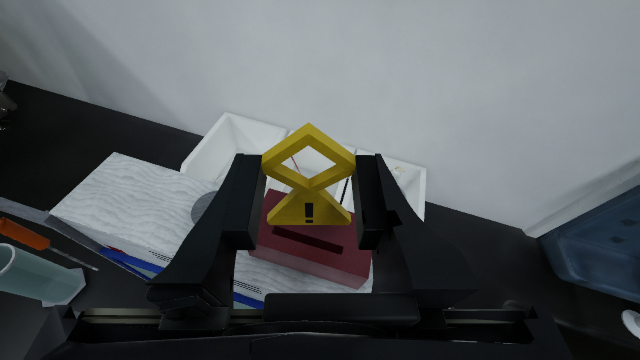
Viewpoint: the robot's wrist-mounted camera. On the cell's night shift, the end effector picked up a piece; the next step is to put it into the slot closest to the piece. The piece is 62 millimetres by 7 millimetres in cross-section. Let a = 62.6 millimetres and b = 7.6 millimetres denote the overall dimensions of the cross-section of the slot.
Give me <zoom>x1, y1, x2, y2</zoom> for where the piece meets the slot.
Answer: <zoom>190, 80, 420, 310</zoom>
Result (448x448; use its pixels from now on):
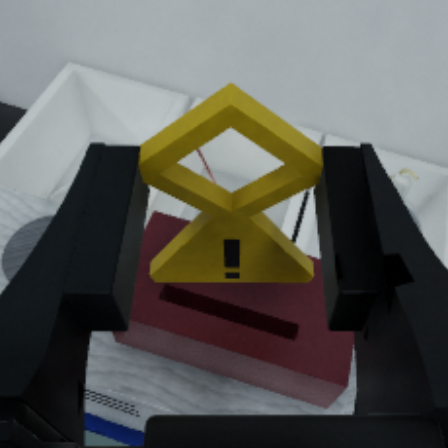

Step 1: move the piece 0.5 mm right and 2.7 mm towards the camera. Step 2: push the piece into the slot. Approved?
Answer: Not yet. Tilt the piece's tail end 3 degrees right and 3 degrees away from the camera, pivoting on its leading end. Turn it 16 degrees clockwise, as seen from its tail end. Then make that move, and guide it straight in.

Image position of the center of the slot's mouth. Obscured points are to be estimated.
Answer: (228, 311)

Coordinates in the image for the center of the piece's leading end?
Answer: (232, 274)

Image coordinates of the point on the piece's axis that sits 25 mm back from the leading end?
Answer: (232, 245)

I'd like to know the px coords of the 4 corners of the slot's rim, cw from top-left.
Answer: (164, 283), (299, 324), (295, 341), (157, 298)

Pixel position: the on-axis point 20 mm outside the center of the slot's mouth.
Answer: (231, 292)

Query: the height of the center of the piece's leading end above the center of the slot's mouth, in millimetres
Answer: 30.4

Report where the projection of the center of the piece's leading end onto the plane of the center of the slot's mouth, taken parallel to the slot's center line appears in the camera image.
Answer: (228, 305)

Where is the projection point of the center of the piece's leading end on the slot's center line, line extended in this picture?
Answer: (232, 281)

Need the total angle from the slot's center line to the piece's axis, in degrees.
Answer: 4
